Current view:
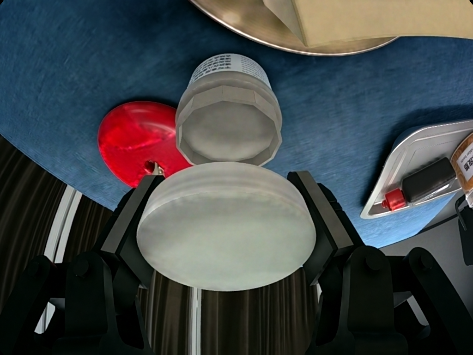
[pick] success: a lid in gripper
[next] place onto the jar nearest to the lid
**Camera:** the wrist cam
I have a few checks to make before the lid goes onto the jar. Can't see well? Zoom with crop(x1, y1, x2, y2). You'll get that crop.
crop(50, 60, 310, 320)
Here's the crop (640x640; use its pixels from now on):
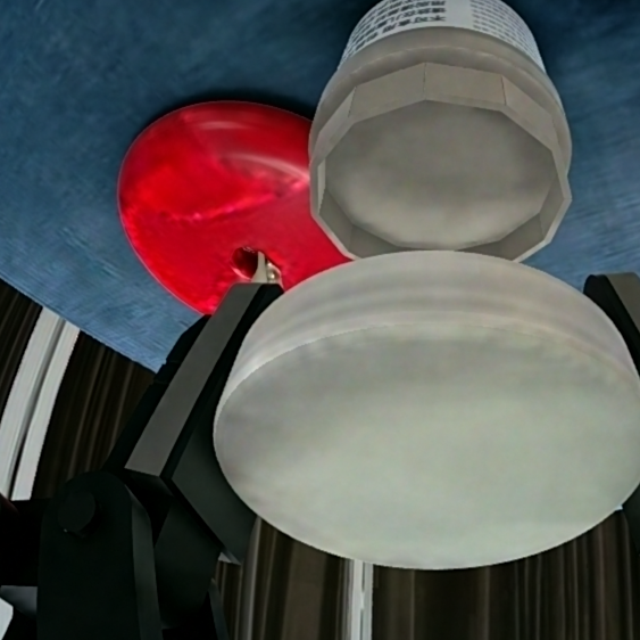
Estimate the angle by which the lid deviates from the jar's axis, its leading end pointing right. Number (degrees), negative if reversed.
-1
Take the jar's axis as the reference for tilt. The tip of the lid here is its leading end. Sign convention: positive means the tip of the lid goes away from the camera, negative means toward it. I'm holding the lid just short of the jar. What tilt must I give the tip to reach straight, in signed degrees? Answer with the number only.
-18
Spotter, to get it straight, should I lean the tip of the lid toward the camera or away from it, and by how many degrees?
Toward the camera, 18°
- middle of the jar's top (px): [438, 205]
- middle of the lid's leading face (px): [434, 420]
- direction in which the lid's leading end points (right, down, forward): [-0.04, -0.60, 0.80]
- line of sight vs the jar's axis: 45°
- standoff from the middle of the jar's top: 38 mm
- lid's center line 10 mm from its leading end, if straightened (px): [433, 495]
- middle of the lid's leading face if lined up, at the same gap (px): [435, 419]
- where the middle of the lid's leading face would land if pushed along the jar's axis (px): [436, 206]
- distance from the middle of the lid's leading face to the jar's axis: 0 mm
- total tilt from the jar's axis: 18°
